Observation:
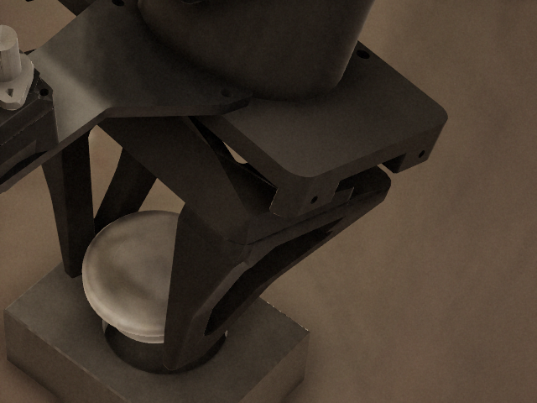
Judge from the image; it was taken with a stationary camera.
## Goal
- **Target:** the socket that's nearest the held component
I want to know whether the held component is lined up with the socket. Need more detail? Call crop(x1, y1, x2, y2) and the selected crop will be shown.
crop(30, 160, 260, 390)
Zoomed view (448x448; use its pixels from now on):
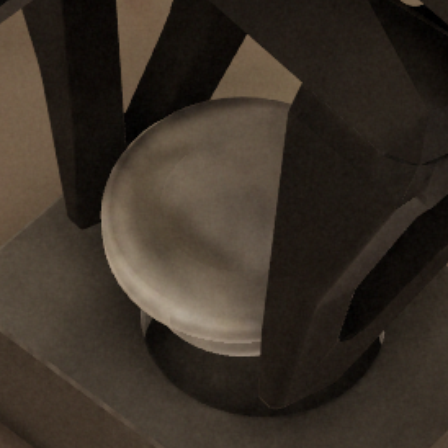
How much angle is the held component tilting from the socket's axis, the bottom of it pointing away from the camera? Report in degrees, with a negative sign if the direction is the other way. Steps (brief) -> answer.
Bottom at (245, 272)
10 mm back along its center line: (243, 235)
If it were straight, that would be at (246, 231)
The difference has a component of 3.2 px towards the camera
At about 5.36 px/mm, that's 3.2 / 5.36 = 0.6 mm
Its upper end leans asin(0.6 / 10) = 3° that way, so its bottom points away from the camera
=> +3
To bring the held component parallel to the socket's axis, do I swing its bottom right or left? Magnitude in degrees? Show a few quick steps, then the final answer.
Bottom at (245, 272)
10 mm back along its center line: (243, 235)
If it were straight, that would be at (246, 231)
The difference has a component of 2.7 px left
At about 6.73 px/mm, that's 2.7 / 6.73 = 0.4 mm
Its upper end leans asin(0.4 / 10) = 2° that way, so its bottom points right
=> 2 degrees left
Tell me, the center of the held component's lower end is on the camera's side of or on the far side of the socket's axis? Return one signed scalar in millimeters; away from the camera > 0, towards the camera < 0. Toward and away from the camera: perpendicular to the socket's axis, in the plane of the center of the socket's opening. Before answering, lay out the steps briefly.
Bottom at (245, 272), socket at (263, 315)
Gap along the axis ≈ 9.7 mm
Pushed straight in, it lands at (244, 309)
Its miss has a component of 5.5 px away from the camera
Scale that way ≈ 5.3 px/mm
Offset = 5.5 / 5.3 = 1.0 mm
=> +1.0
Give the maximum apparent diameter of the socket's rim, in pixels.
245
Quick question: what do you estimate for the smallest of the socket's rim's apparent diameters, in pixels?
198
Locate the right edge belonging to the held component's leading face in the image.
(346, 272)
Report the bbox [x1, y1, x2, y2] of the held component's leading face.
[144, 189, 345, 357]
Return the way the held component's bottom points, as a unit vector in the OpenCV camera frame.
[-0.02, 0.59, 0.81]
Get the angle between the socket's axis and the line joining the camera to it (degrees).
36
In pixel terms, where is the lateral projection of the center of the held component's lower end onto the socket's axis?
(264, 278)
